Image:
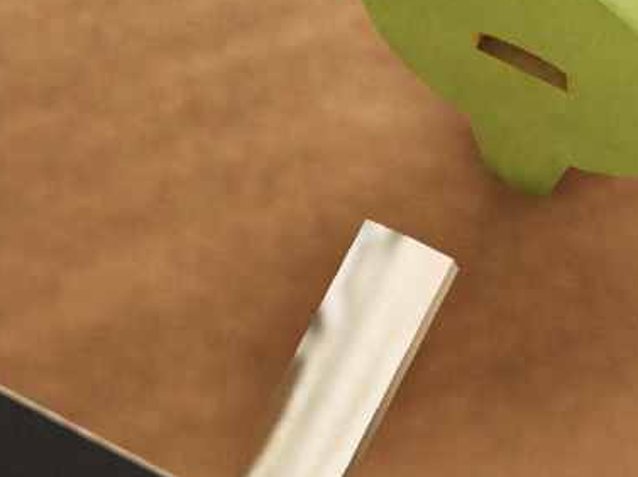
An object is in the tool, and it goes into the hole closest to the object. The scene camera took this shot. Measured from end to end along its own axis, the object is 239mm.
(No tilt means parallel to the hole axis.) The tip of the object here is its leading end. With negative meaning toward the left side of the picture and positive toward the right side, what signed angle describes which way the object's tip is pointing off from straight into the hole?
-4°
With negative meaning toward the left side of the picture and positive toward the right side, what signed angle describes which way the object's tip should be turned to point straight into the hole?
+4°
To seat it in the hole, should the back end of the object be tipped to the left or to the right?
left
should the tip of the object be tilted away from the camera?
yes
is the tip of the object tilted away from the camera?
no
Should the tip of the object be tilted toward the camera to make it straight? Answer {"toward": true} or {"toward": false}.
{"toward": false}
